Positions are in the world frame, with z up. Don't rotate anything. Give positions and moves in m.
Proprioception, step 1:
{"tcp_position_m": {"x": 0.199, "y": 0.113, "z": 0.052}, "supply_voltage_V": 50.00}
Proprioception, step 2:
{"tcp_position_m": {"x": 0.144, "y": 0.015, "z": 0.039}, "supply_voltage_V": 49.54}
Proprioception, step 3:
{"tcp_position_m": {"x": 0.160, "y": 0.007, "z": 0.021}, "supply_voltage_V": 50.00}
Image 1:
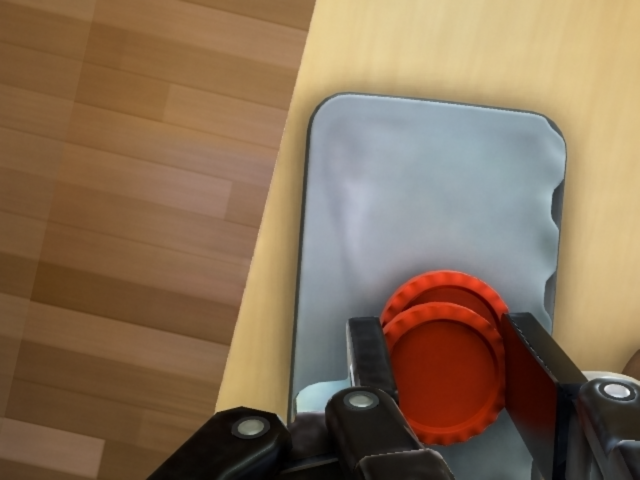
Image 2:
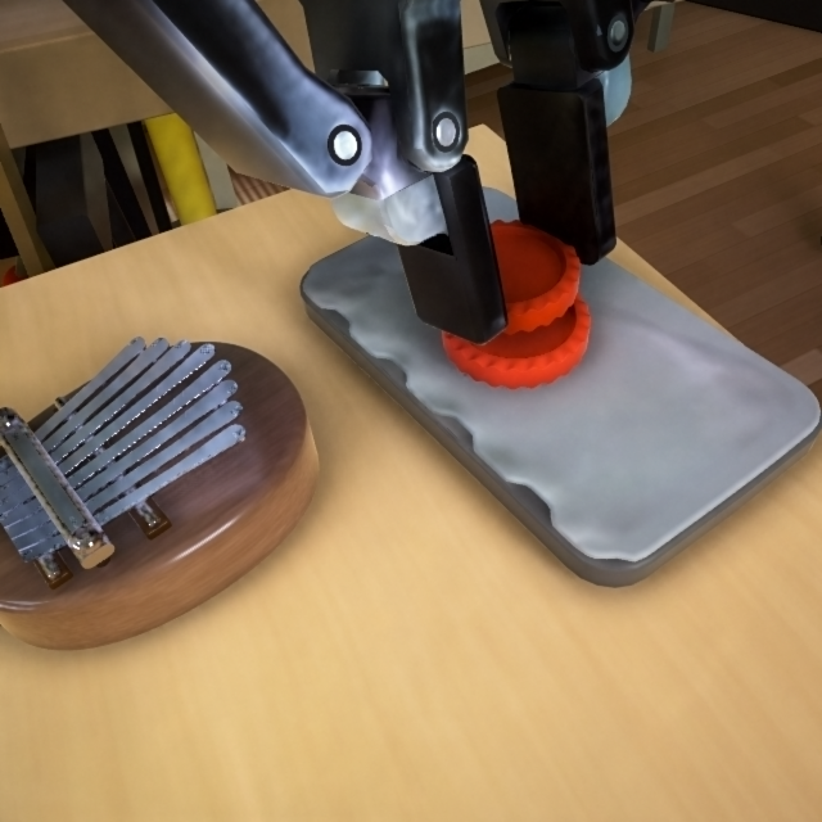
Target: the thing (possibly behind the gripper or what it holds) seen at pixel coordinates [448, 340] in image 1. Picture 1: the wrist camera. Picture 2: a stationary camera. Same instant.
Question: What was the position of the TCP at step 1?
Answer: {"x": 0.199, "y": 0.113, "z": 0.052}

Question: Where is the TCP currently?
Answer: {"x": 0.160, "y": 0.007, "z": 0.021}
